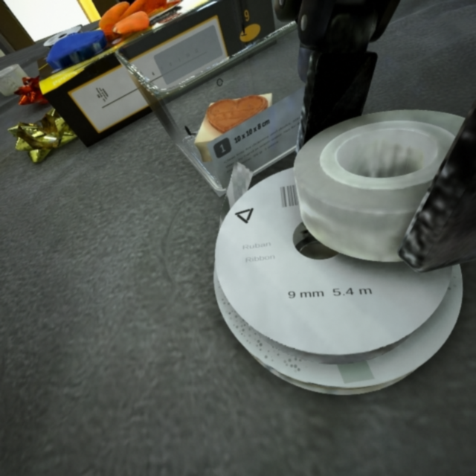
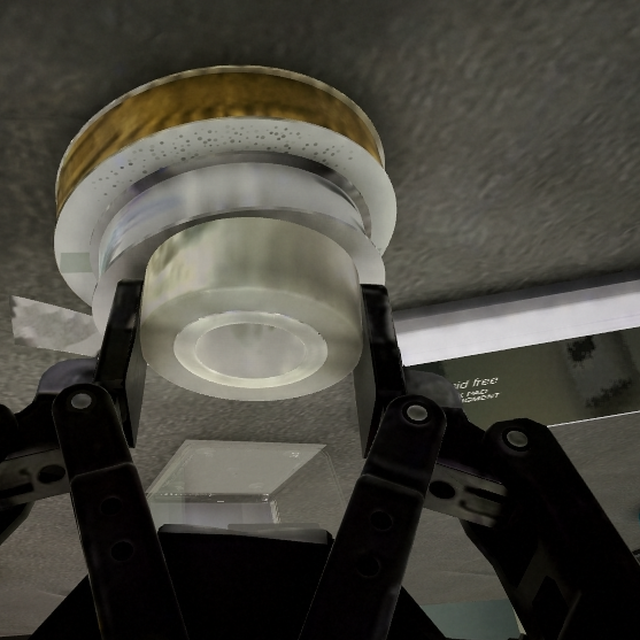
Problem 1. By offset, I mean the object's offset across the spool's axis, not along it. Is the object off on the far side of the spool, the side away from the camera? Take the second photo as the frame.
No

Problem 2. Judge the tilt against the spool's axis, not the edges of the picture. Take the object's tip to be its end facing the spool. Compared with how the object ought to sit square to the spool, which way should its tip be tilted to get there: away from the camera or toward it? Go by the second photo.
Toward it

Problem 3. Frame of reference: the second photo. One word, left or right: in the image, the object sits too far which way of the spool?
right

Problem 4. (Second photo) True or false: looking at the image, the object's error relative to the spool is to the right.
True

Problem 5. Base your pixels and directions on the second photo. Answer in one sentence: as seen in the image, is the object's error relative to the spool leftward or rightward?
Its error is rightward.

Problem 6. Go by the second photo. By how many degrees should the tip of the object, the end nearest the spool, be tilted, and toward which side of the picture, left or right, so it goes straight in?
9° to the left

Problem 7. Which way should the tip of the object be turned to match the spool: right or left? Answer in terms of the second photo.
Left

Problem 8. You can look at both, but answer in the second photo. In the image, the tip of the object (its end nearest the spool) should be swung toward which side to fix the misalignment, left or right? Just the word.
left
